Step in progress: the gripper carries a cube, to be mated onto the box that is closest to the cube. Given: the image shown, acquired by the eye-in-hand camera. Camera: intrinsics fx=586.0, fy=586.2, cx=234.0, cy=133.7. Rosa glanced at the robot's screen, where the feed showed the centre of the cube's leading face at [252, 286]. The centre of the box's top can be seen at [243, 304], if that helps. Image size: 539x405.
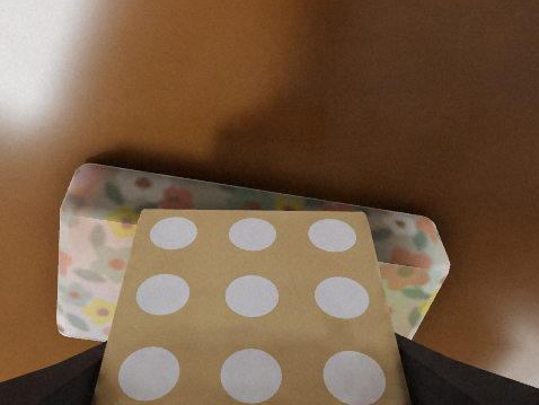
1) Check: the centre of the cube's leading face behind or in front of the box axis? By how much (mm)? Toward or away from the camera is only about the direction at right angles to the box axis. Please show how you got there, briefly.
Leading end at [252, 286], box at [243, 304]
Gap along the axis ≈ 4.7 mm
Pushed straight on, it lands at [252, 272]
Its miss has a component of 31.6 px toward the viewer
Scale that way ≈ 2.48 px/mm
Offset = 31.6 / 2.48 = 12.7 mm
Final answer: In front, 12.7 mm

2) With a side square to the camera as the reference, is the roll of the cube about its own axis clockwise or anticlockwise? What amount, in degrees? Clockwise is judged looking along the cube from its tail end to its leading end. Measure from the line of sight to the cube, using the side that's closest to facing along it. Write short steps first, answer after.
Across its leading end, its midline runs from [150, 284] to [355, 288]
Square to the camera, that would run from [150, 284] to [355, 288]
So it's rolled about 0°
Final answer: 0 degrees

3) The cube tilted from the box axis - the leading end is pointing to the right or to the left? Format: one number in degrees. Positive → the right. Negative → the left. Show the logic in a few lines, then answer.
Leading end at [252, 286]
30 mm back along its center line: [251, 388]
If it were straight, that would be at [253, 389]
The difference has a component of 2.1 px to the left
At about 4.48 px/mm, that's 2.1 / 4.48 = 0.5 mm
Its tail end leans asin(0.5 / 30) = 1° that way, so its leading end points to the right
Final answer: 1

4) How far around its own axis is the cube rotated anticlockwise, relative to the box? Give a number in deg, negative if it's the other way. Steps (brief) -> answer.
Across its leading end, its midline runs from [150, 284] to [355, 288]
Matched to the box, that would run from [150, 270] to [351, 301]
So it's rolled about 11° anticlockwise
Final answer: 11
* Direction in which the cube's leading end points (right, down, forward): [0.03, -0.55, 0.84]
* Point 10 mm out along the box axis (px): [243, 333]
